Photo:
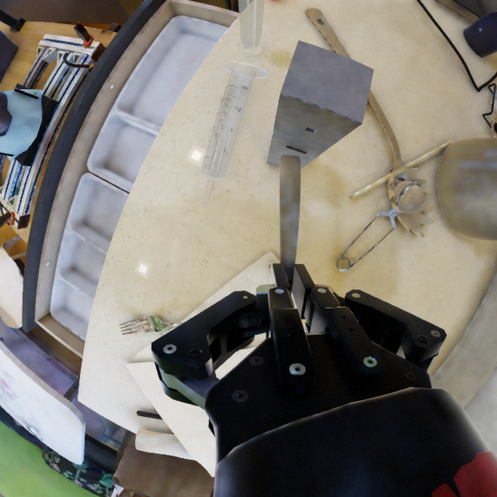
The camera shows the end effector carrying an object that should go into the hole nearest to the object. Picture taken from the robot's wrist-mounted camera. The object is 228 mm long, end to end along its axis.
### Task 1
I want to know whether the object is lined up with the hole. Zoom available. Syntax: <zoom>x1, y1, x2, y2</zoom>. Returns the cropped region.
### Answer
<zoom>230, 110, 340, 220</zoom>
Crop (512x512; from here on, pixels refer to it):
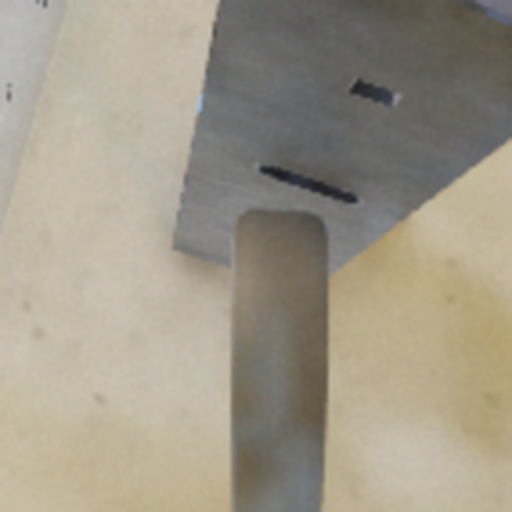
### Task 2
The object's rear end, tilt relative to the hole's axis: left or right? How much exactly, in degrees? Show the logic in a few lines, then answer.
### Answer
Leading end at [280, 210]
30 mm back along its center line: [278, 404]
If it were straight, that would be at [222, 395]
The difference has a component of 55.8 px right
At about 6.67 px/mm, that's 55.8 / 6.67 = 8.4 mm
Its rear end leans asin(8.4 / 30) = 16° that way, so its leading end points left
=> 16° right
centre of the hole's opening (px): [309, 184]
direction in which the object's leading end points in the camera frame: [0.03, -1.00, -0.09]
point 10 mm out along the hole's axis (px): [291, 241]
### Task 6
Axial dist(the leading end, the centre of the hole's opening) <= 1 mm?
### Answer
no
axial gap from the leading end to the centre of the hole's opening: 7.4 mm
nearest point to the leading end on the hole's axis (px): [295, 226]
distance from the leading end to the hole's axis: 8.4 mm
